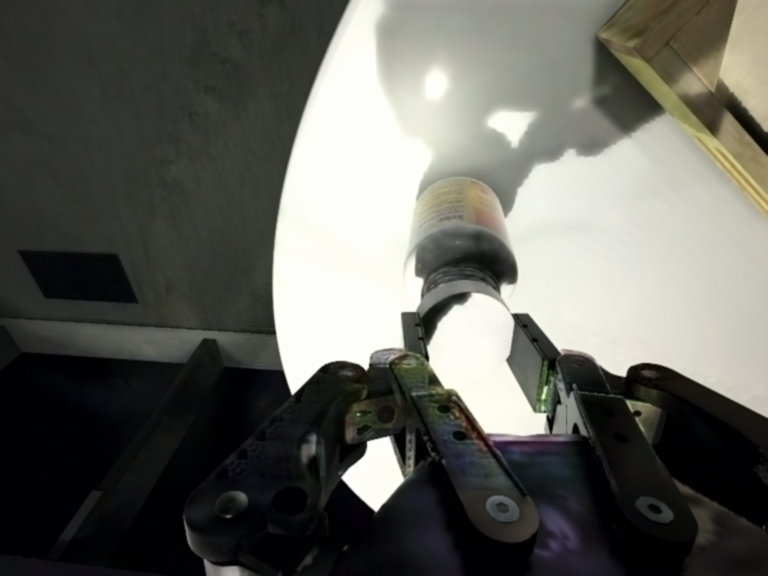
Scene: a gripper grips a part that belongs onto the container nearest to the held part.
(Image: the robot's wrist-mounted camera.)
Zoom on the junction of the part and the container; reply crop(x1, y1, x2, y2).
crop(370, 230, 530, 390)
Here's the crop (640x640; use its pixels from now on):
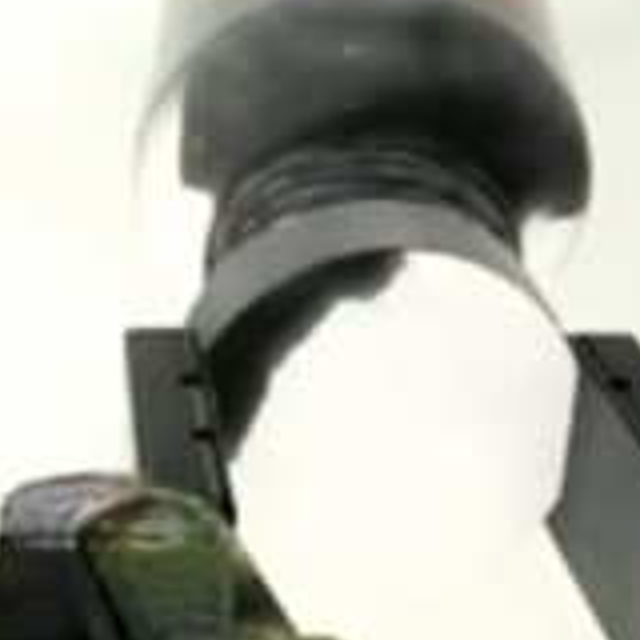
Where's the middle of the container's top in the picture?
(362, 329)
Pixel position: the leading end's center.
(363, 379)
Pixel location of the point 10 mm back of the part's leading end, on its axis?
(380, 427)
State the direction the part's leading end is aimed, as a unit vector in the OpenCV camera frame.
[-0.01, -0.39, 0.92]
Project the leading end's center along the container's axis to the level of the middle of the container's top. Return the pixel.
(359, 295)
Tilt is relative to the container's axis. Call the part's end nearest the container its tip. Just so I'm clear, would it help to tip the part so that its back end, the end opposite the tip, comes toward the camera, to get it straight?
No
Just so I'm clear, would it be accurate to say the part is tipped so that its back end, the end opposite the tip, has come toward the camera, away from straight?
Yes
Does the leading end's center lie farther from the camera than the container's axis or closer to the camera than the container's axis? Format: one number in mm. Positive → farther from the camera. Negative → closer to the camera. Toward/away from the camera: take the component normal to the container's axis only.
-5
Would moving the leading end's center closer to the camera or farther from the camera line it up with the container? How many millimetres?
5 mm farther
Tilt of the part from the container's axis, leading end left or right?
left
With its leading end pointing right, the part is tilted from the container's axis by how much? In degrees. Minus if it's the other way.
-9
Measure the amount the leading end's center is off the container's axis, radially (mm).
5
